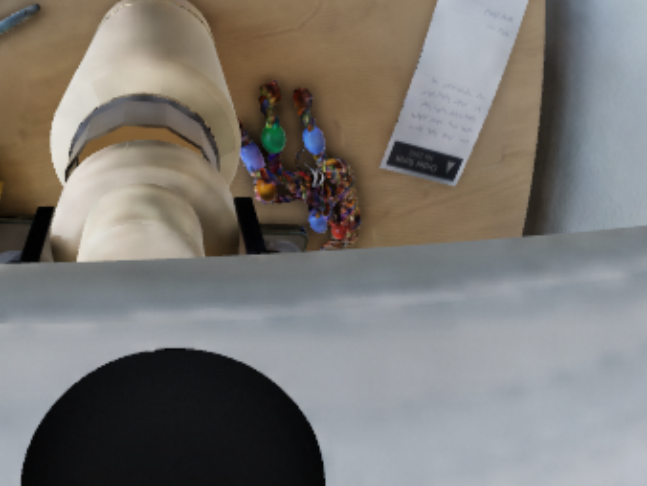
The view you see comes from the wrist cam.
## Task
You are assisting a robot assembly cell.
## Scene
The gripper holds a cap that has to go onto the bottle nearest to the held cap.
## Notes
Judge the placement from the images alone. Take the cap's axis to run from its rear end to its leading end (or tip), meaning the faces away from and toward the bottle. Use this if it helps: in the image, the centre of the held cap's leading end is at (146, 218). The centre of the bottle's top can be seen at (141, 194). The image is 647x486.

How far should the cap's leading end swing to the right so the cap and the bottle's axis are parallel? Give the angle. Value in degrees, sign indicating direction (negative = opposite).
1
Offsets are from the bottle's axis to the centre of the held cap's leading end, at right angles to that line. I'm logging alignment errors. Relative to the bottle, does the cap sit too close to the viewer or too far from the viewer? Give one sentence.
It sits too far from the viewer.
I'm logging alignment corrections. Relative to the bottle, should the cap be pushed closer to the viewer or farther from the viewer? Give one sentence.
It should be pushed closer to the viewer.
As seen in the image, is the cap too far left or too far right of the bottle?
Too far right
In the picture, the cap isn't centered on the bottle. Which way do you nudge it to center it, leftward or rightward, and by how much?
Leftward, 2.9 mm
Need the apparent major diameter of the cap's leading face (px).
175 px
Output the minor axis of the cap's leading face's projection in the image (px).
147 px
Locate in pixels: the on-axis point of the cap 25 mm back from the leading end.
(144, 256)
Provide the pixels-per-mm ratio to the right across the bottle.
2.5
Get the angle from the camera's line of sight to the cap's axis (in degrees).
33°
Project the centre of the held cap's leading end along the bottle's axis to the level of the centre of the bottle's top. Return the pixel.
(147, 209)
